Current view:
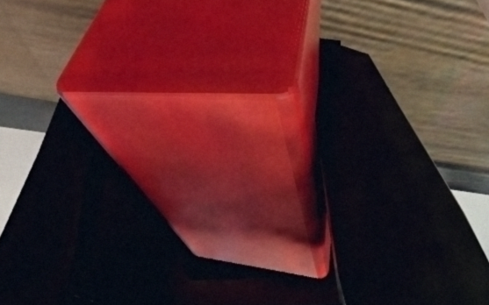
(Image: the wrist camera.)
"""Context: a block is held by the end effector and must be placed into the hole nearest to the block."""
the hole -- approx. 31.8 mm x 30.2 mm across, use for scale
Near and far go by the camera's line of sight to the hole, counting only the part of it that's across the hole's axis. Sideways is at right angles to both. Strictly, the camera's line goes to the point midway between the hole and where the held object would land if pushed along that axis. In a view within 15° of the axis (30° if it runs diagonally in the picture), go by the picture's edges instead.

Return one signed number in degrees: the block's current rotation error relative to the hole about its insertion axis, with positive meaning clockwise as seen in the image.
13
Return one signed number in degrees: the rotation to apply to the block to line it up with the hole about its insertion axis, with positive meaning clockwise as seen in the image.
-13
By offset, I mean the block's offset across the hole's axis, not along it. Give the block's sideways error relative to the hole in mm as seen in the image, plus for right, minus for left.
+5.0 mm
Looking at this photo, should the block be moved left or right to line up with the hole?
It should be moved left.
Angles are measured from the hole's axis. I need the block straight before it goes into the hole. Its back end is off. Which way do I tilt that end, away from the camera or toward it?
Toward the camera.
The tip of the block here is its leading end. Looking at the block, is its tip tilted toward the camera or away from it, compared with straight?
toward
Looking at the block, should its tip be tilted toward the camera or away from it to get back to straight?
away
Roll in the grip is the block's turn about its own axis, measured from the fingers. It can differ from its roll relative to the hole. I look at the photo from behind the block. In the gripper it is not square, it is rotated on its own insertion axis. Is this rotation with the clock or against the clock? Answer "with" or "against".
with
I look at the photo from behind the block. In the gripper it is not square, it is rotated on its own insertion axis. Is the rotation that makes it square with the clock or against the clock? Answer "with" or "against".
against
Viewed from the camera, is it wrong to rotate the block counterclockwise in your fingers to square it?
No
